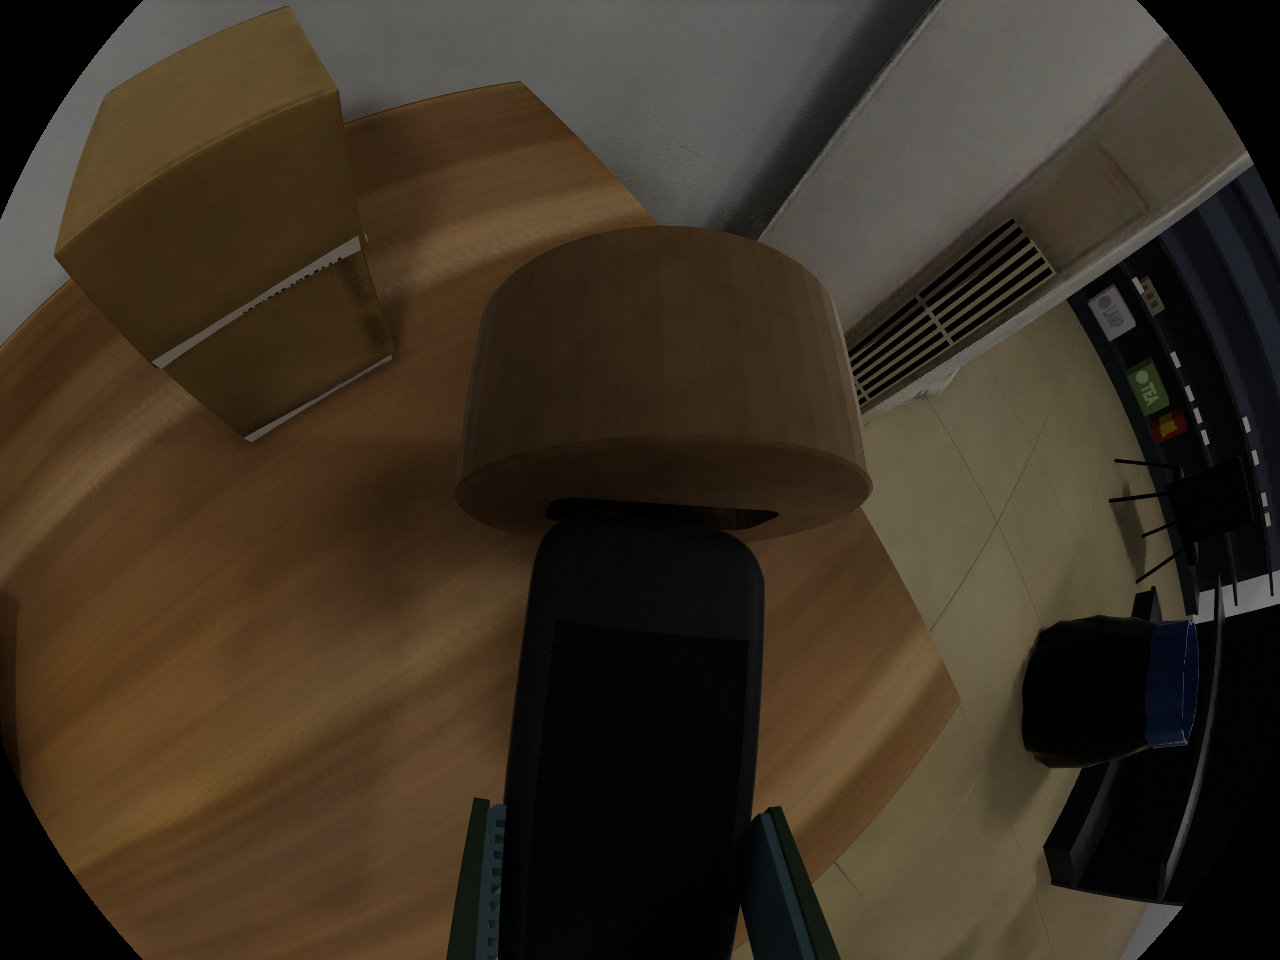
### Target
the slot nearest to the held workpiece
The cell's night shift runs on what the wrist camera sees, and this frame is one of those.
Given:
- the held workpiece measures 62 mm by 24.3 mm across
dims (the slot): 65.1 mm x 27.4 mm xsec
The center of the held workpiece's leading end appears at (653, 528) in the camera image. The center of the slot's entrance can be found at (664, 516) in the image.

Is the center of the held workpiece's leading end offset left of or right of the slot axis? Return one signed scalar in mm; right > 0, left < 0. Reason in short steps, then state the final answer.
Leading end at (653, 528), slot at (664, 516)
Gap along the axis ≈ 3.3 mm
Pushed straight in, it lands at (653, 516)
Its miss has a component of 10.7 px left
Scale that way ≈ 3.59 px/mm
Offset = 10.7 / 3.59 = 3.0 mm
Answer: -3.0
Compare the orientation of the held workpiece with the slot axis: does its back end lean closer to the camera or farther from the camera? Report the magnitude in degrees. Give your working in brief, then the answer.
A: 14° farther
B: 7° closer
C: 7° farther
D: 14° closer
If it were straight, the held workpiece would be seen about 78° from end-on
It's seen about 71° from end-on
Its back end leans 78 - 71 = 7° closer to the camera, so its leading end points farther from the camera
Answer: B
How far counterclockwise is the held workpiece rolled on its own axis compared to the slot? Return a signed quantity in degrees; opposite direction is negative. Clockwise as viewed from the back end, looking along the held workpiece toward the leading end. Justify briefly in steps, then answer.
Across its leading end, its midline runs from (576, 515) to (725, 539)
Matched to the slot, that would run from (576, 513) to (724, 540)
So it's rolled about 3° counterclockwise
Answer: +3
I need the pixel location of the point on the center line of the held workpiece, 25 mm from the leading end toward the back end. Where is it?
(645, 617)
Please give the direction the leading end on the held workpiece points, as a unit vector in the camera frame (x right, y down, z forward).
[0.09, -0.91, 0.41]
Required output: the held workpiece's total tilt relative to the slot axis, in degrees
9
